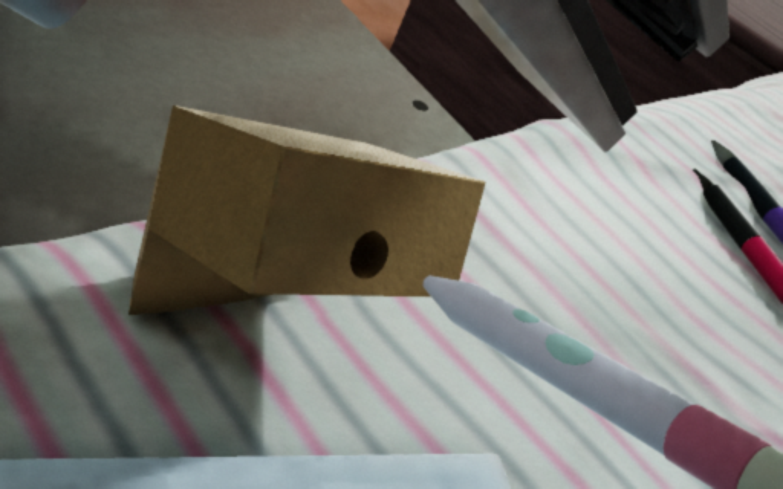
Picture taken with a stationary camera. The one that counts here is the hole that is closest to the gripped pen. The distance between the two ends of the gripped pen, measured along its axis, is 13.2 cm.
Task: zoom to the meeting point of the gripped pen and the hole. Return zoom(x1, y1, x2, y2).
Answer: zoom(340, 110, 630, 400)
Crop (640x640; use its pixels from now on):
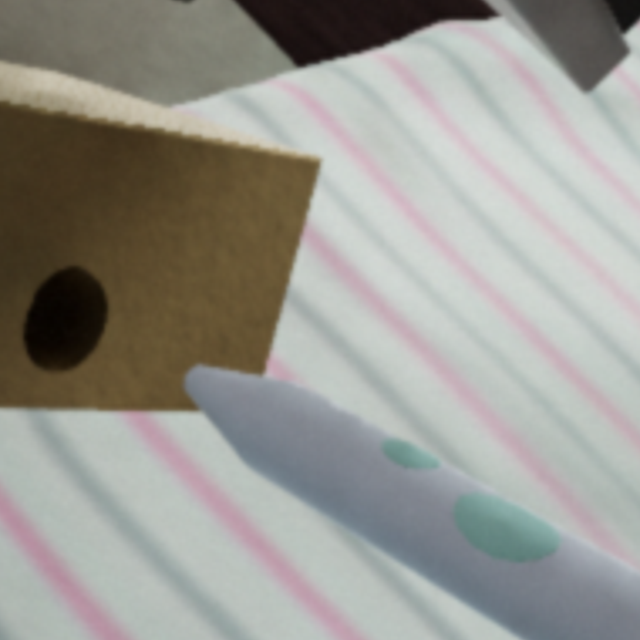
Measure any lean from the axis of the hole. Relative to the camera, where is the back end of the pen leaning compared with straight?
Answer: Toward the camera
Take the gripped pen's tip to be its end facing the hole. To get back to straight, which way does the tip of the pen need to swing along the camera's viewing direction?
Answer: Toward the camera
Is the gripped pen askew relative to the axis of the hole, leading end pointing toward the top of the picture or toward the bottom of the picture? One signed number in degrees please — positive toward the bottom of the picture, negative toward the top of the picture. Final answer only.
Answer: -3.5
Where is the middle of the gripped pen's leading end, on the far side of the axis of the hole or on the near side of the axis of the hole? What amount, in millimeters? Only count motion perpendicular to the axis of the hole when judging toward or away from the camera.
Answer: 0.7 mm to the near side
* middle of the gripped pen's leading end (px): (196, 380)
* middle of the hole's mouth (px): (66, 319)
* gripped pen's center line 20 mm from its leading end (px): (338, 464)
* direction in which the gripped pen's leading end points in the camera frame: [-0.58, -0.33, 0.75]
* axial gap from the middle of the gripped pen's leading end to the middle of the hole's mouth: 20.2 mm
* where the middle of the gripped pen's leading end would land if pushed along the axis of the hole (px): (63, 316)
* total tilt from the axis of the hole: 4.9°
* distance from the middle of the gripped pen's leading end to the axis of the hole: 0.7 mm
